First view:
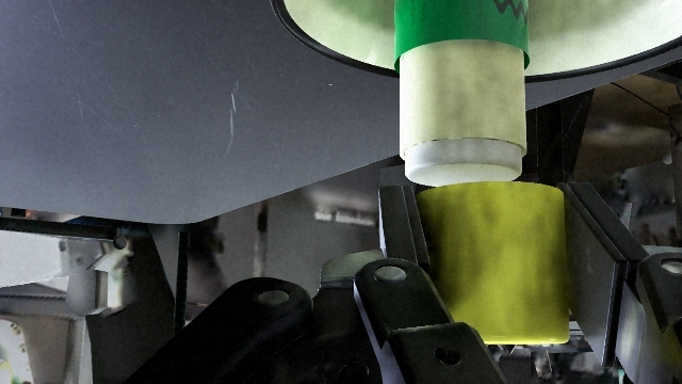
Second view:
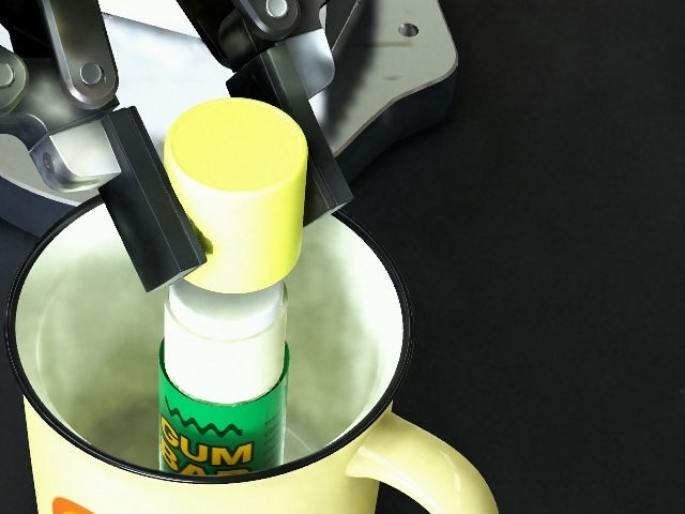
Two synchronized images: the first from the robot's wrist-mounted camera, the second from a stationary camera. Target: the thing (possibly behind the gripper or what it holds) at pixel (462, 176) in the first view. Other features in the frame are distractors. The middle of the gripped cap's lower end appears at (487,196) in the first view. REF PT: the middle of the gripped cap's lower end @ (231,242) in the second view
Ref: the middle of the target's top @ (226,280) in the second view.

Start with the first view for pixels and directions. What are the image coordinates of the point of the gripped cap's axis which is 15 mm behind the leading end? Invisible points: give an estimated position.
(490,269)

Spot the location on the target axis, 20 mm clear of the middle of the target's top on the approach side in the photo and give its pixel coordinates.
(463,270)

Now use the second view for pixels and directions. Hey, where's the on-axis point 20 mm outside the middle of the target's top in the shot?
(227,216)

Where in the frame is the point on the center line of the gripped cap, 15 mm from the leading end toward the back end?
(234,194)

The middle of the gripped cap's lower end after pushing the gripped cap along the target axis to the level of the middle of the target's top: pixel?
(231,258)

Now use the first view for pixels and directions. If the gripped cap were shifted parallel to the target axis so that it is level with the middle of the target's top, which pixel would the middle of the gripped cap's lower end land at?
(487,172)

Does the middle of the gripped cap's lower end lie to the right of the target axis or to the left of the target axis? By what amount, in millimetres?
5 mm right

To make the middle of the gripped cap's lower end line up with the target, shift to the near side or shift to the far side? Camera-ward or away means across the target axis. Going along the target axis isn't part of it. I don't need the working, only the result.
far side

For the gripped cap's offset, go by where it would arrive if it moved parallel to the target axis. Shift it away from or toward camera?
Away

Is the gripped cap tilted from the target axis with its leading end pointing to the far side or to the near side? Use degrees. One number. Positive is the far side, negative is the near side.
0

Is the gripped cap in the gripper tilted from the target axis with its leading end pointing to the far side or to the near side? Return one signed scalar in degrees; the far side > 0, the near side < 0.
0
